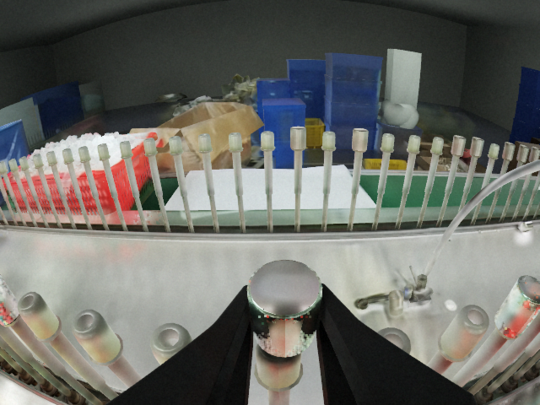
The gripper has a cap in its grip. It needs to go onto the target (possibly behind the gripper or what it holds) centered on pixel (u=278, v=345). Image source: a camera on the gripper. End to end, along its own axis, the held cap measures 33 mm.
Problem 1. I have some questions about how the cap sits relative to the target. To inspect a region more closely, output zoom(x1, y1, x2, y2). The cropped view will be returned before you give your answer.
zoom(190, 220, 360, 390)
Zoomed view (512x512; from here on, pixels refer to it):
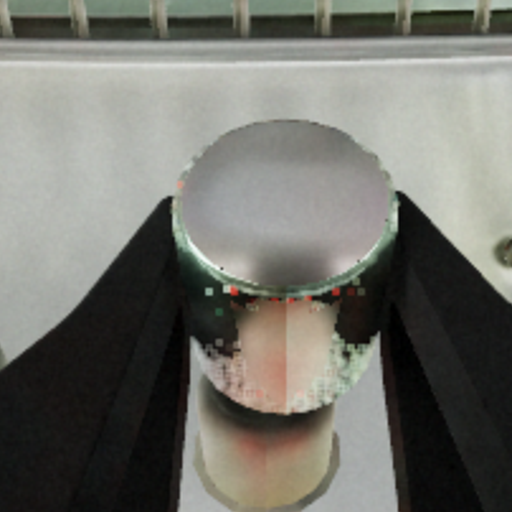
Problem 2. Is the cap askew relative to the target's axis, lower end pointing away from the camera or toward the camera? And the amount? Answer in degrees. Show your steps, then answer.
If it were straight, the cap would be seen about 33° from end-on
It's seen about 28° from end-on
Its top leans 33 - 28 = 5° toward the camera, so its lower end points away from the camera
Final answer: 5° away
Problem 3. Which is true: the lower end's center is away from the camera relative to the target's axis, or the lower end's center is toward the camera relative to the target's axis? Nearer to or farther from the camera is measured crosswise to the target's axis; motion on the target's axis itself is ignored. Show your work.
Lower end at (284, 331), target at (266, 377)
Gap along the axis ≈ 5.2 mm
Pushed straight on, it lands at (284, 350)
Its miss has a component of 27.1 px away from the camera
Scale that way ≈ 5.8 px/mm
Offset = 27.1 / 5.8 = 4.7 mm
Final answer: away
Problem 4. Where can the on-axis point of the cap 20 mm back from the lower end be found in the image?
(285, 256)
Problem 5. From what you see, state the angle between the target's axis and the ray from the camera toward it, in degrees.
29
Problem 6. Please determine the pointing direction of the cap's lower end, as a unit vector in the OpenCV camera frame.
[0.04, 0.81, 0.58]
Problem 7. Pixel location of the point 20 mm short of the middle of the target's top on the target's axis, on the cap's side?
(265, 299)
